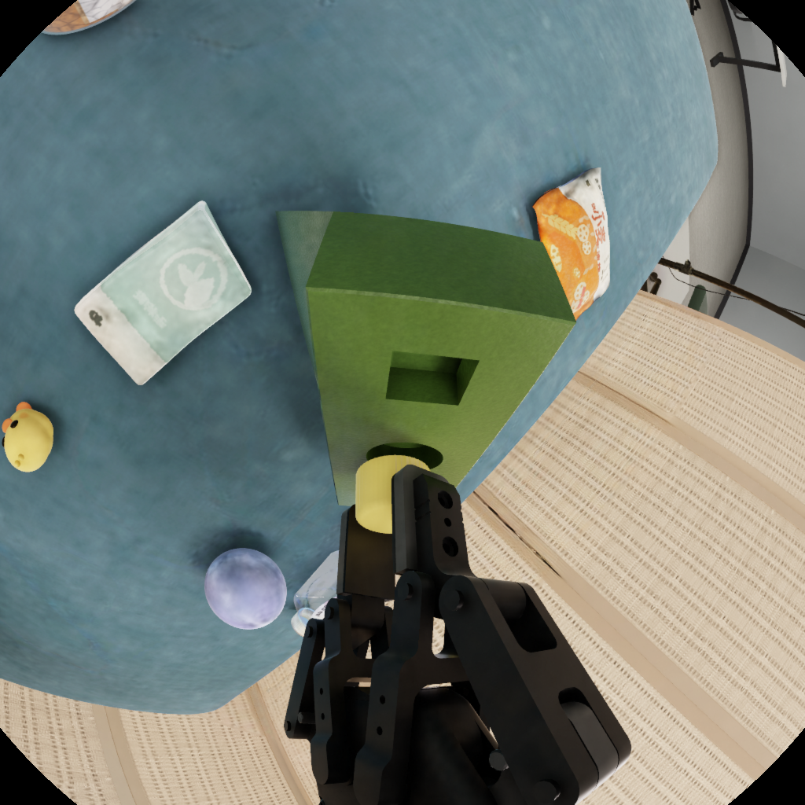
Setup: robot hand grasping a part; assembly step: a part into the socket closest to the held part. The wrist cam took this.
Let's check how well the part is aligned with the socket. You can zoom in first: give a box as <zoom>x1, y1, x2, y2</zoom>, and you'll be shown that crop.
<zoom>320, 400, 500, 580</zoom>
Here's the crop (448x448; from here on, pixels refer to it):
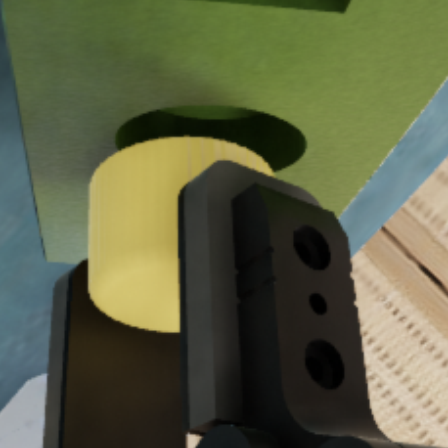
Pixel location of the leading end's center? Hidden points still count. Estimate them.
(182, 188)
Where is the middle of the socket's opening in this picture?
(210, 146)
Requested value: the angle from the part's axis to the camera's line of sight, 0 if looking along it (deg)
58
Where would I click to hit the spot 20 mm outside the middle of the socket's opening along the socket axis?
(206, 265)
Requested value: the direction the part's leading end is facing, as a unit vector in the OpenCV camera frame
[-0.05, -0.73, 0.69]
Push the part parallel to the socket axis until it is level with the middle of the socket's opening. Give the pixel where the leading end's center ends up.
(184, 152)
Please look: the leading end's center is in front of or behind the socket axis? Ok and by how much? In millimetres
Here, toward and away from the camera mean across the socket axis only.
3.1 mm behind
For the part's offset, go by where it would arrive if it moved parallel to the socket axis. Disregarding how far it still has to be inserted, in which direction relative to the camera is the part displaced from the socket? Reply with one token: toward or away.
away
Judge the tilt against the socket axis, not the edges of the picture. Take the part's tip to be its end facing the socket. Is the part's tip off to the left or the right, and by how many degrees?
The left, 4°
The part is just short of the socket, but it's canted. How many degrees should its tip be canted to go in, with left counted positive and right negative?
-4°
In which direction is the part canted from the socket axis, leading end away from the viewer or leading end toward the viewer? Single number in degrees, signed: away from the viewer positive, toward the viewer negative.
12
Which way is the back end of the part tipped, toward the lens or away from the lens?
Toward the lens
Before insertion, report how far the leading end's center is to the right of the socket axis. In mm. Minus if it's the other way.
-4.2
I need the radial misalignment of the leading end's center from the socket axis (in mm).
5.3
